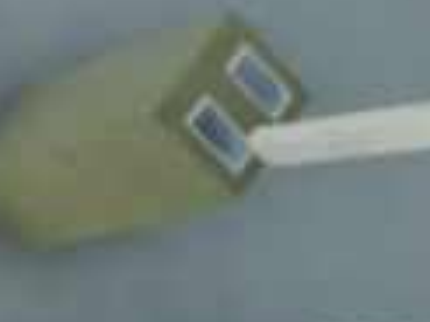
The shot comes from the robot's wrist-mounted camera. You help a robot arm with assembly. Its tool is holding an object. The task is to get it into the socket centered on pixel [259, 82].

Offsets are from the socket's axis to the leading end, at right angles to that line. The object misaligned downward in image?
Yes
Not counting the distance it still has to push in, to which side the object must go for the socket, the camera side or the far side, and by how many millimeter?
To the far side, 10.9 mm.
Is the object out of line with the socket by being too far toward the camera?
Yes
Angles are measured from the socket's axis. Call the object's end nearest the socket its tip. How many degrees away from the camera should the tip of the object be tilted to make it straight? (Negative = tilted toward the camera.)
-6.4°
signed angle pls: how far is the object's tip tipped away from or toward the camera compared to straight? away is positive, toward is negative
+6.4°
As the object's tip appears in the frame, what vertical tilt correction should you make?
Tip tilted down
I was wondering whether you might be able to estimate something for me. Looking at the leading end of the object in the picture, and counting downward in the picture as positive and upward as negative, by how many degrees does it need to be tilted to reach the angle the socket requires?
+3.9°
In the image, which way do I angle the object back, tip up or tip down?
Tip down
